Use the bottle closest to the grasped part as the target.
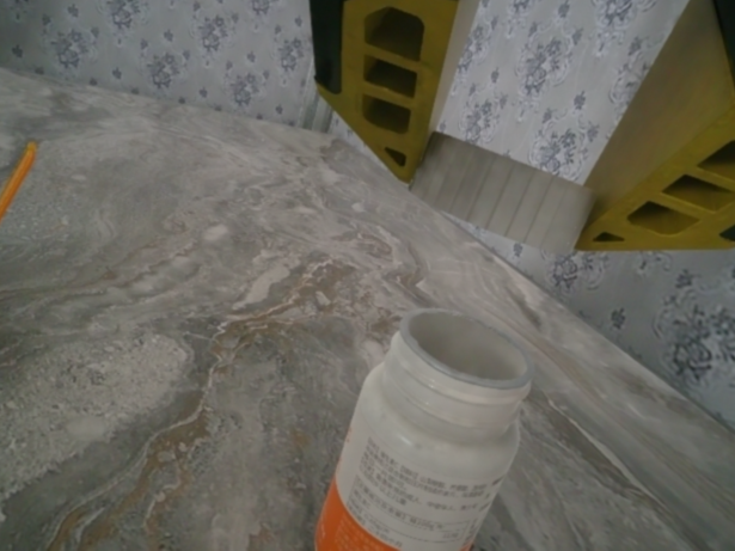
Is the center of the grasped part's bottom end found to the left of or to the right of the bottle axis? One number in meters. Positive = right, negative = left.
-0.0062

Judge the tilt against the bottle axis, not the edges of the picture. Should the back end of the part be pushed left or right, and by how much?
Left, 3°

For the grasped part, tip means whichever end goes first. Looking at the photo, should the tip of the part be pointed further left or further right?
It should be pointed further right.

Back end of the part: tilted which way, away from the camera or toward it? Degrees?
Away from the camera, 7°

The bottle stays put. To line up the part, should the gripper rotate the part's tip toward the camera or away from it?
Rotate the tip 7° away from the camera.

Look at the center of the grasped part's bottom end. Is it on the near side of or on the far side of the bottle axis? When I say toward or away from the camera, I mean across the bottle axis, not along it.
Far side

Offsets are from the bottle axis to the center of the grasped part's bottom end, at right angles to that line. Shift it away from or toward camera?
Toward
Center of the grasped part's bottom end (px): [487, 219]
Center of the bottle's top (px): [467, 342]
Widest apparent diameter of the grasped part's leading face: 175 px
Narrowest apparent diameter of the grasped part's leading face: 18 px
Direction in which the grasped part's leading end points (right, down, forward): [-0.34, 0.90, 0.26]
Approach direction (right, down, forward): [-0.26, 0.89, 0.36]
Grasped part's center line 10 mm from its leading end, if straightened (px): [502, 180]
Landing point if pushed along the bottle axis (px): [446, 327]
